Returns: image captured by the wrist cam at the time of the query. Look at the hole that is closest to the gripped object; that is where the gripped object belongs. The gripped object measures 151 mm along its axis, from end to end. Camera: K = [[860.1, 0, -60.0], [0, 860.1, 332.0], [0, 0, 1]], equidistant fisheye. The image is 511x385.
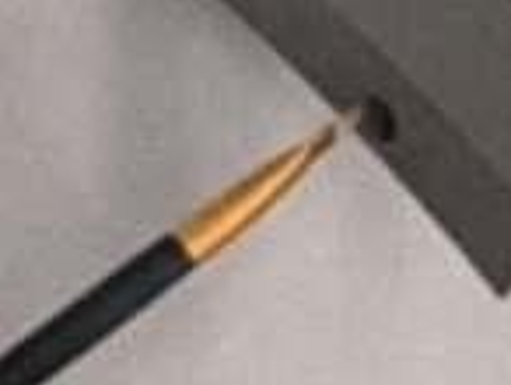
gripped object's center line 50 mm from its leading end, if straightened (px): (133, 261)
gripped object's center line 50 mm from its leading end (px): (144, 278)
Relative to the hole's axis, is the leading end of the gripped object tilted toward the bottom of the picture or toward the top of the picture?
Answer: up
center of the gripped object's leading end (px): (363, 109)
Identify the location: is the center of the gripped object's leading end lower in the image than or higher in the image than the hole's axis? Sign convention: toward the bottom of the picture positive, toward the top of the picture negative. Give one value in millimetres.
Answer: -3
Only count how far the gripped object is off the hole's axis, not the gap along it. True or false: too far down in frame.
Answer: False
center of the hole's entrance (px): (379, 119)
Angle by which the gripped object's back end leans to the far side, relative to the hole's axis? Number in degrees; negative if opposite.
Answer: 0
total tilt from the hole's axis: 4 deg
